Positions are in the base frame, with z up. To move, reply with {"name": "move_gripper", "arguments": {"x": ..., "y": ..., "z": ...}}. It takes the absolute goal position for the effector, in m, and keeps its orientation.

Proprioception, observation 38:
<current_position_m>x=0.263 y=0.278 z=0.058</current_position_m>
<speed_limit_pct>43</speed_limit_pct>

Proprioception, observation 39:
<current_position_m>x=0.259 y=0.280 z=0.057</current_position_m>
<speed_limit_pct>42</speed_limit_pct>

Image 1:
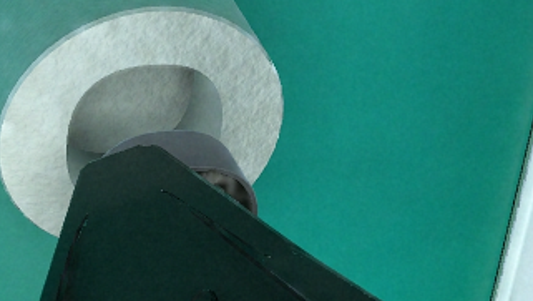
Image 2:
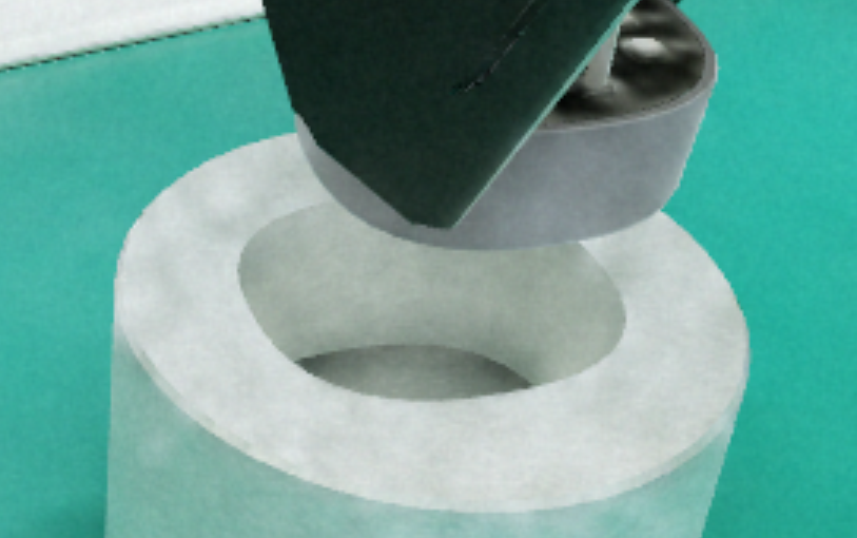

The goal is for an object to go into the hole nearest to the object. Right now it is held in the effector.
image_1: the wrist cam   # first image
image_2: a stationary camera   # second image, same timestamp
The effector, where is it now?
x=0.259 y=0.280 z=0.057
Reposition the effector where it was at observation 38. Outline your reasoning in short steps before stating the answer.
Now at x=0.259 y=0.280 z=0.057
Move by x=0.004 y=-0.002 z=0.001
x: 0.259 + 0.004 = 0.263
y: 0.280 - 0.002 = 0.278
z: 0.057 + 0.001 = 0.058
Answer: {"name": "move_gripper", "arguments": {"x": 0.263, "y": 0.278, "z": 0.058}}
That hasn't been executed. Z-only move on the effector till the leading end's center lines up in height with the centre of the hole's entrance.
{"name": "move_gripper", "arguments": {"x": 0.259, "y": 0.280, "z": 0.045}}
